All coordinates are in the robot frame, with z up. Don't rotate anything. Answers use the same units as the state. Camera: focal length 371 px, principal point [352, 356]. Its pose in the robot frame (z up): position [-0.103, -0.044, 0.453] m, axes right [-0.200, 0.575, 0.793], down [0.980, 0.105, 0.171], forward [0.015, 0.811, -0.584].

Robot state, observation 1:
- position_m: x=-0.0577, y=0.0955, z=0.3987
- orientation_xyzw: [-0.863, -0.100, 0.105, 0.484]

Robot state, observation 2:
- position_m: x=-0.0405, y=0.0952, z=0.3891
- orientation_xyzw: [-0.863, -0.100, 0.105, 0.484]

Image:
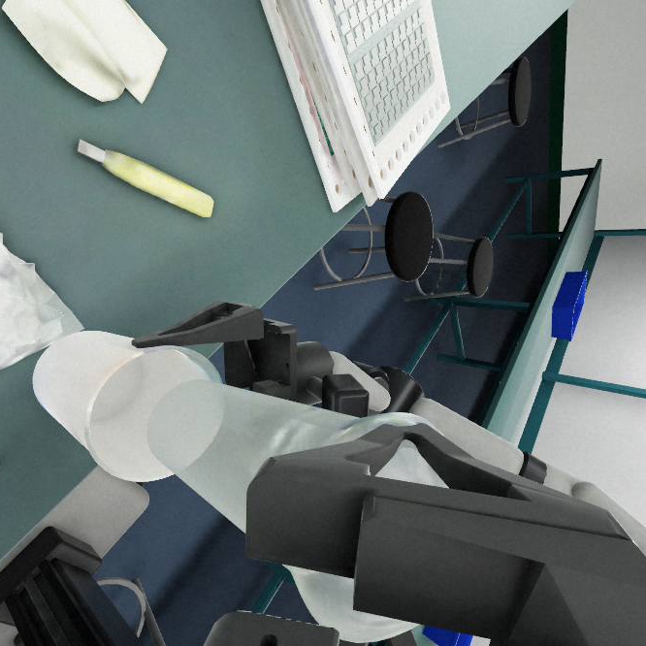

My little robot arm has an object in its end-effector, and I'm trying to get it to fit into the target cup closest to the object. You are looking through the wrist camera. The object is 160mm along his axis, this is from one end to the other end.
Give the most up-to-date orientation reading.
[-0.863, -0.100, 0.105, 0.484]
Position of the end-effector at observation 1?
x=-0.0577, y=0.0955, z=0.3987
